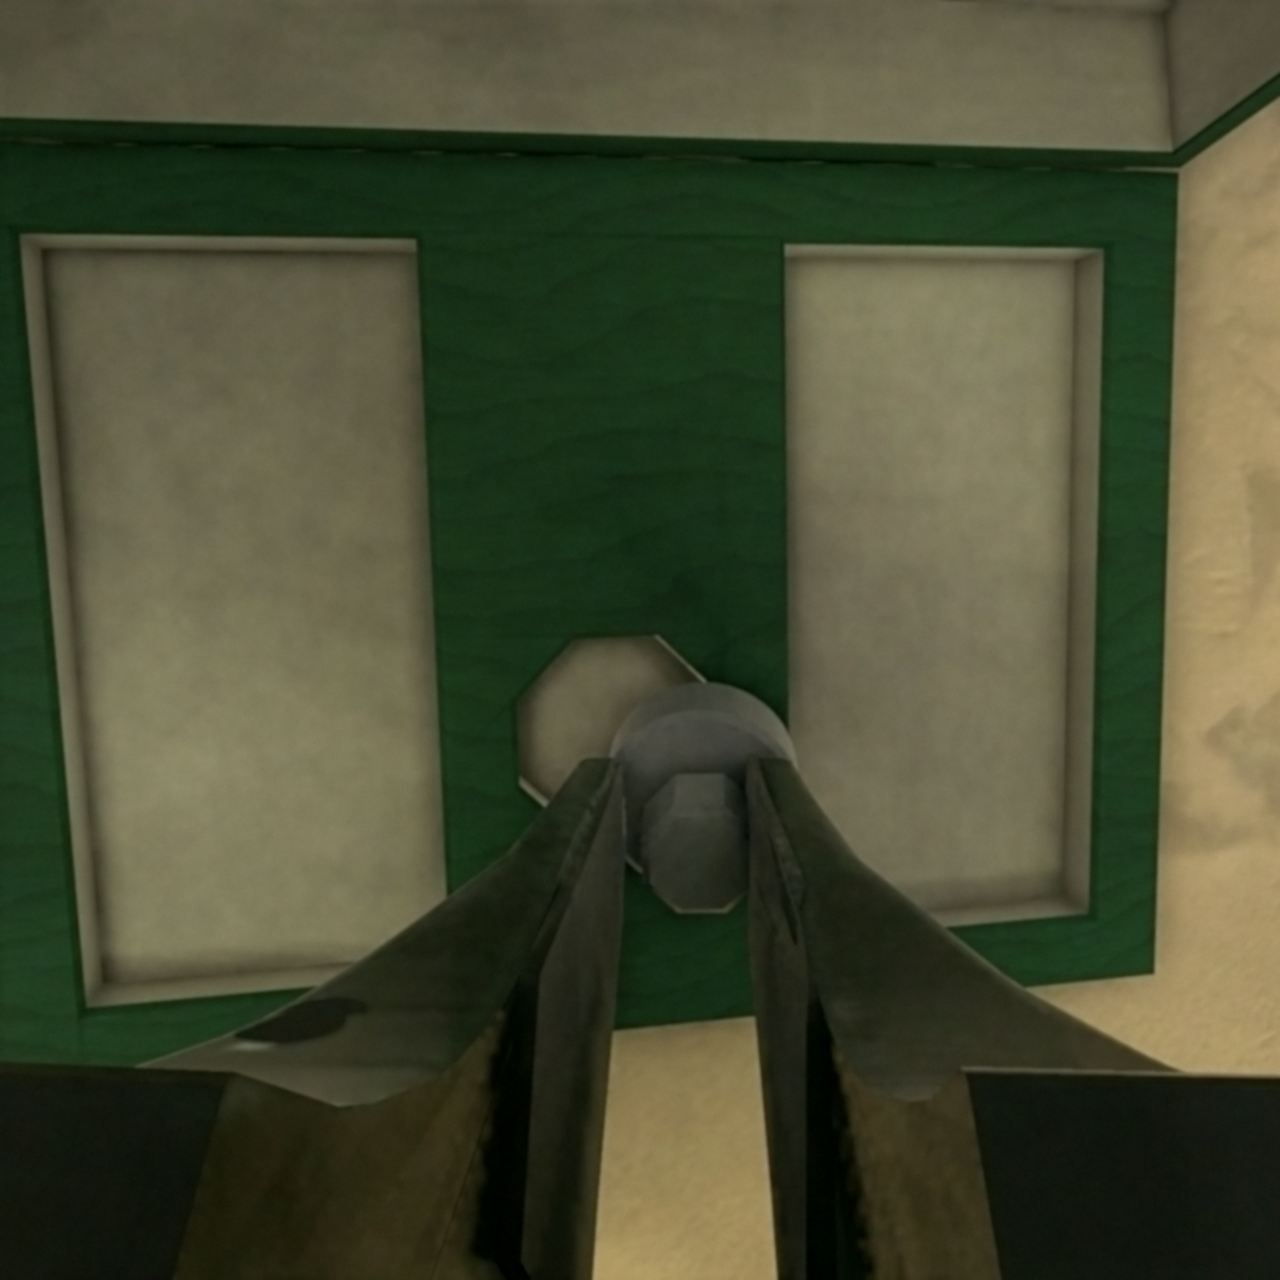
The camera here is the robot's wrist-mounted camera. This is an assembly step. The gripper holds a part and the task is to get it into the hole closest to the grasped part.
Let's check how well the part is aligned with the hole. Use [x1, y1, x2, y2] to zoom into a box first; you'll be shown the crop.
[440, 520, 980, 1060]
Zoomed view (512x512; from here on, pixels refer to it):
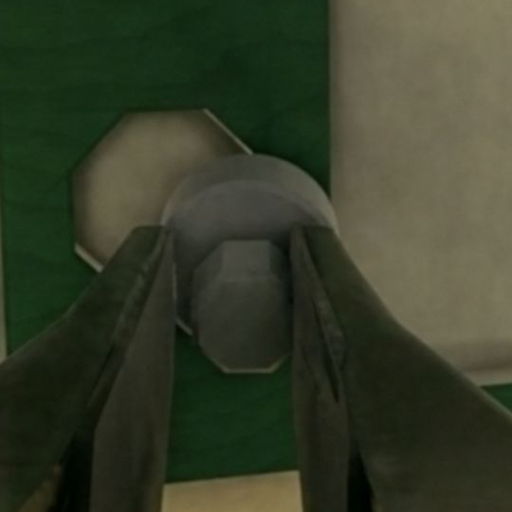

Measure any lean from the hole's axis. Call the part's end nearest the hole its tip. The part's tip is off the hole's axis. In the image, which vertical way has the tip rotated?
Up

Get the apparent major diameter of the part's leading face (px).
177 px

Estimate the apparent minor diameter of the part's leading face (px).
162 px

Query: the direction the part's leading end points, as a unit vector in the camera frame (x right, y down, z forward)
[0.06, -0.30, 0.95]

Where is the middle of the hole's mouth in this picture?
(170, 207)

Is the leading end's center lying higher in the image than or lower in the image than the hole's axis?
Lower

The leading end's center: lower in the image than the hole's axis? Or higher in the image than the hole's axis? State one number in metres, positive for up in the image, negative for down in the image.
-0.0032

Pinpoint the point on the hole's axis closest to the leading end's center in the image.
(178, 216)

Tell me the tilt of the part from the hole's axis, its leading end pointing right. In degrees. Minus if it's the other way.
13.3

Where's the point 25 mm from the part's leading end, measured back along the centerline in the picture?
(247, 314)

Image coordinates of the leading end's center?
(248, 235)

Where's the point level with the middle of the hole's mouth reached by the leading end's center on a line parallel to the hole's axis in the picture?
(238, 225)

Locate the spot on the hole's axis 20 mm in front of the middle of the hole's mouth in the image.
(194, 237)
